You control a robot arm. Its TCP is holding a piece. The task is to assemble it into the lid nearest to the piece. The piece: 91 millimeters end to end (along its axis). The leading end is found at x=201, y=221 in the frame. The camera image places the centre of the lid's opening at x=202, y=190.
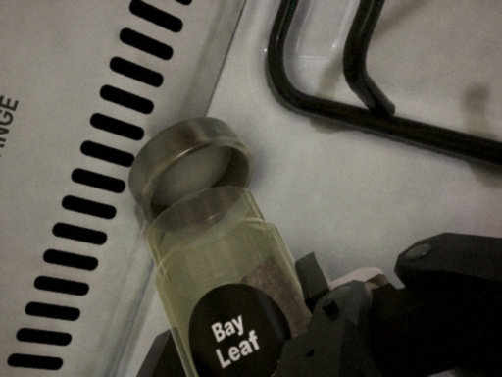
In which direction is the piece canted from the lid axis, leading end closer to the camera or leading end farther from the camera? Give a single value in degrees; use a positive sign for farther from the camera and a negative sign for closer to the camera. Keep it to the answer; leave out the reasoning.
-4

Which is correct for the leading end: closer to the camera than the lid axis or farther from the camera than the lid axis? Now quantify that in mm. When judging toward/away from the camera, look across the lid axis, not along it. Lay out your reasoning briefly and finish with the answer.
Leading end at x=201, y=221, lid at x=202, y=190
Gap along the axis ≈ 12.4 mm
Pushed straight in, it lands at x=185, y=196
Its miss has a component of 4.1 px closer to the camera
Scale that way ≈ 1.68 px/mm
Offset = 4.1 / 1.68 = 2.4 mm
Final answer: 2.4 mm closer

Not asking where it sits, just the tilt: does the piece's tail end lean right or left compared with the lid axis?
left
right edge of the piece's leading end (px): x=253, y=195
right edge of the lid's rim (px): x=247, y=159
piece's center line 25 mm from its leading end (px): x=231, y=287
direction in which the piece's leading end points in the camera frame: [-0.41, -0.78, 0.48]
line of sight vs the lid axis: 55°
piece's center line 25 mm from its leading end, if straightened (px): x=240, y=279
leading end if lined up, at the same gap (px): x=219, y=214
